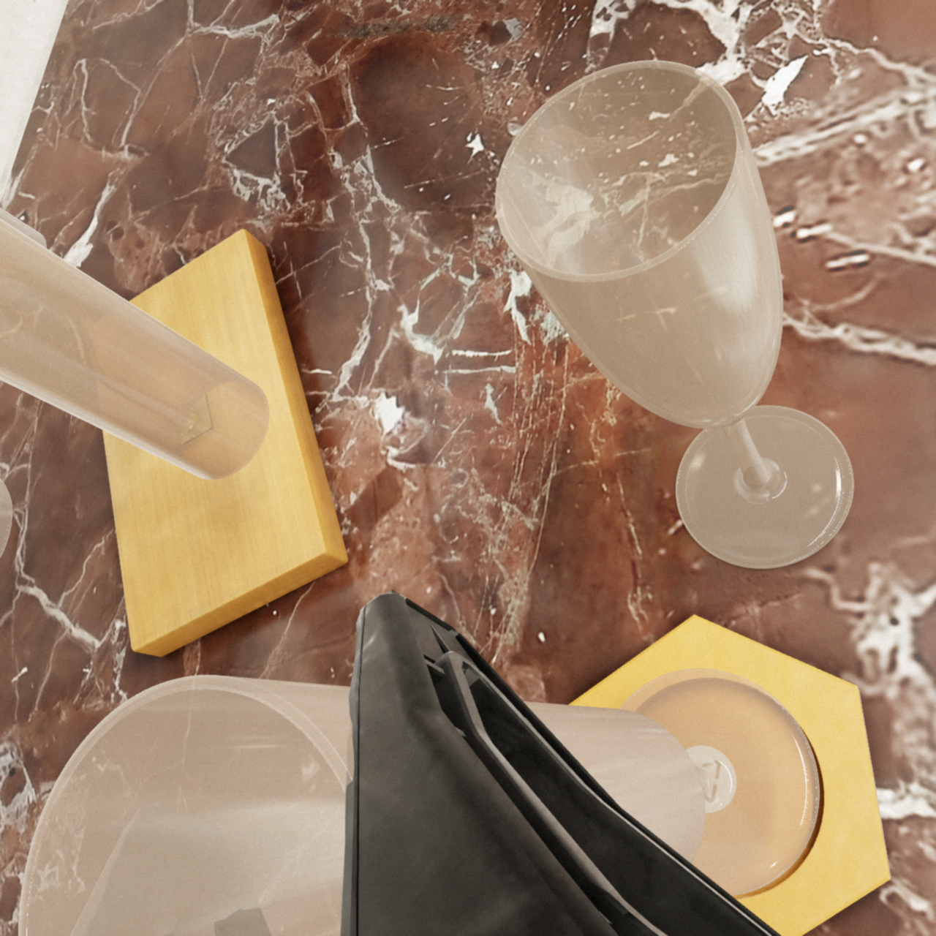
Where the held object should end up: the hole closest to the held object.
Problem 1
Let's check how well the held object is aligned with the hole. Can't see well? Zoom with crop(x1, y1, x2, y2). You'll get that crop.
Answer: crop(470, 476, 930, 936)
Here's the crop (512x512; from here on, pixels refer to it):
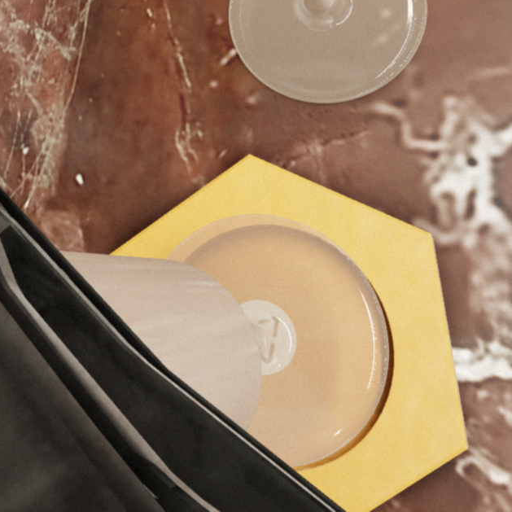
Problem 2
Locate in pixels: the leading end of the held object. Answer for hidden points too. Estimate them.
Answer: (261, 336)
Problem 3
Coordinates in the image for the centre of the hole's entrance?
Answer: (269, 343)
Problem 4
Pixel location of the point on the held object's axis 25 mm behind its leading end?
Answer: (243, 341)
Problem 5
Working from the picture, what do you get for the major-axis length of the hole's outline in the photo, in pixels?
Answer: 254
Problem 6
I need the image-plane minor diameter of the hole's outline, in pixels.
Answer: 230
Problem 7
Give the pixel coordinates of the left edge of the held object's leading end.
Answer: (146, 338)
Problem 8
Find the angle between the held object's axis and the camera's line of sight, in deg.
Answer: 11.7
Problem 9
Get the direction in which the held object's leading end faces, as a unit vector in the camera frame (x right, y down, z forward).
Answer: [0.43, 0.25, 0.87]
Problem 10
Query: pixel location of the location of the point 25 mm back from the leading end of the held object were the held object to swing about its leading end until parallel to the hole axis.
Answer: (243, 333)
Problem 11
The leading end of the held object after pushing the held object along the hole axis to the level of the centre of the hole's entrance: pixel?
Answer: (279, 339)
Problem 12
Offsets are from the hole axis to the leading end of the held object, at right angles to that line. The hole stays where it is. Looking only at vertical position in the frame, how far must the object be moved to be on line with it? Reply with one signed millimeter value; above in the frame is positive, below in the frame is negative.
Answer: -1.0 mm
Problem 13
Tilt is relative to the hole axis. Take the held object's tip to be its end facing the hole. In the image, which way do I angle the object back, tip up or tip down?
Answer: Tip down
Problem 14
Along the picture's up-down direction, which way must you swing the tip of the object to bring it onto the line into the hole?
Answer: Downward
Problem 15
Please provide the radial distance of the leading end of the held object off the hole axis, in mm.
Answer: 3.3
